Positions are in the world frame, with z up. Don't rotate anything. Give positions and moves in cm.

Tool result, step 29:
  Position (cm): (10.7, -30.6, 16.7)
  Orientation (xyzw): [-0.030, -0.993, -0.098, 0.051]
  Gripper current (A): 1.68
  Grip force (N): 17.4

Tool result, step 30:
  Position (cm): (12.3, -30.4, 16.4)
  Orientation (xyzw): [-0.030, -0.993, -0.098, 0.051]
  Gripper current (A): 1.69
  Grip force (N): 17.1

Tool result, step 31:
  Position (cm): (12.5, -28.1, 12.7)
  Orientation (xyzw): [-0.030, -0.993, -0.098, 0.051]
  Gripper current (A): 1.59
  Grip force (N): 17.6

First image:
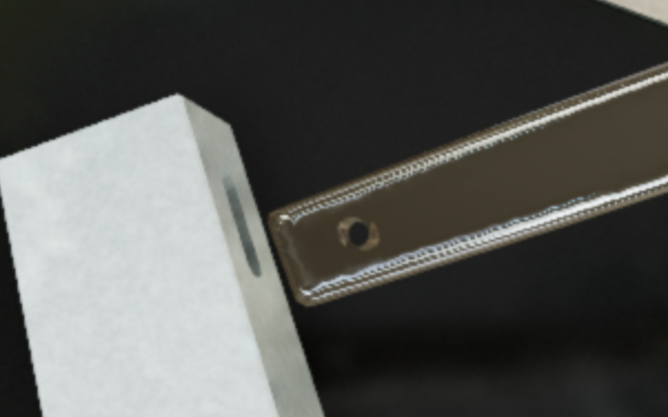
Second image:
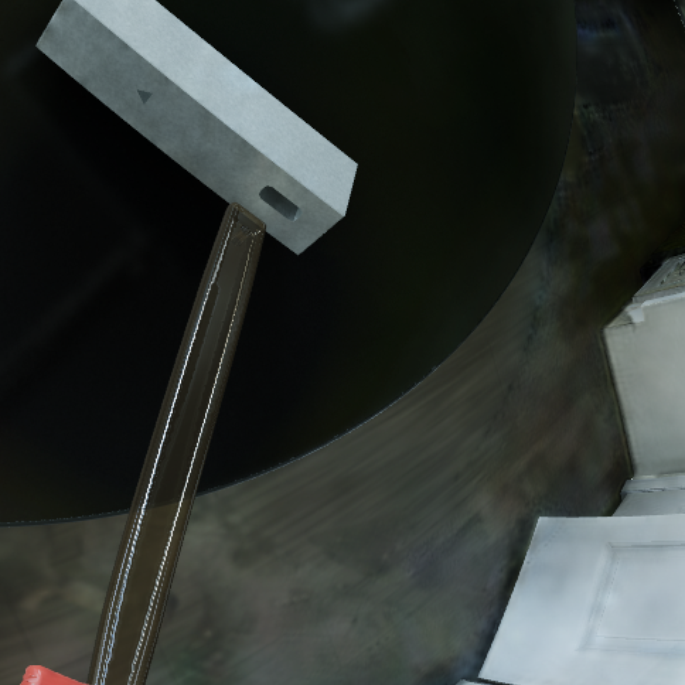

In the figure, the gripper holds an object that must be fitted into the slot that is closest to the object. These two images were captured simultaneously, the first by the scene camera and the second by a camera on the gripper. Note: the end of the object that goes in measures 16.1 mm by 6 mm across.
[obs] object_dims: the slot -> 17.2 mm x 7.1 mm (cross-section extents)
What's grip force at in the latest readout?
17.6 N

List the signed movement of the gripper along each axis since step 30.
(0.2, 2.3, -3.7)

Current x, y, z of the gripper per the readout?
(12.5, -28.1, 12.7)
